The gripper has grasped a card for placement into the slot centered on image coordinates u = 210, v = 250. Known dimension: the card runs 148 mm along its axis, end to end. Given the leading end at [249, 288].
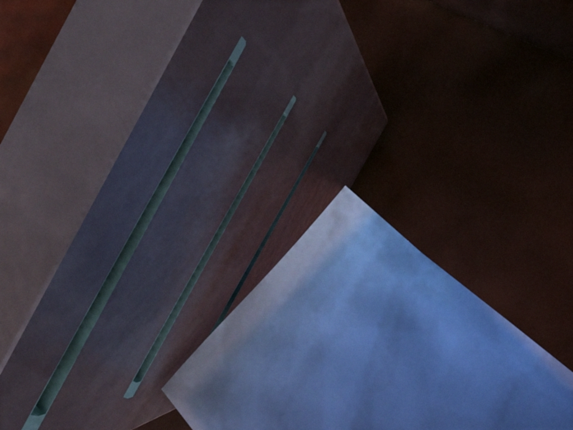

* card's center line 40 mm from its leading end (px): [360, 414]
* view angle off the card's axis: 73 degrees
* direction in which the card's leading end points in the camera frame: [-0.65, -0.67, 0.35]
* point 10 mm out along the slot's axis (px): [244, 271]
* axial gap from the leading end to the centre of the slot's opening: 9.7 mm
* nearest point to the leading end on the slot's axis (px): [243, 270]
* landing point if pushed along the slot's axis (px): [218, 269]
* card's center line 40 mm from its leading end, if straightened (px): [389, 378]
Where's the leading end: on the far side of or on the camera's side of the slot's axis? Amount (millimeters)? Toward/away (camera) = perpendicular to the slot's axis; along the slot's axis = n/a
far side, 12.4 mm
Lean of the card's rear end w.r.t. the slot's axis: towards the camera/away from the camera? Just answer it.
towards
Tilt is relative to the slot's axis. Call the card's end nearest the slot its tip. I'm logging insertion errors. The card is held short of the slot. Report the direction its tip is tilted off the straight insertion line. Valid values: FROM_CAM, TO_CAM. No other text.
FROM_CAM
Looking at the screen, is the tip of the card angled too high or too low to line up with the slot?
Too high
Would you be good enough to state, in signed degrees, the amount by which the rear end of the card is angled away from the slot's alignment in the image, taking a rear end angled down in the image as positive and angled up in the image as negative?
+15°
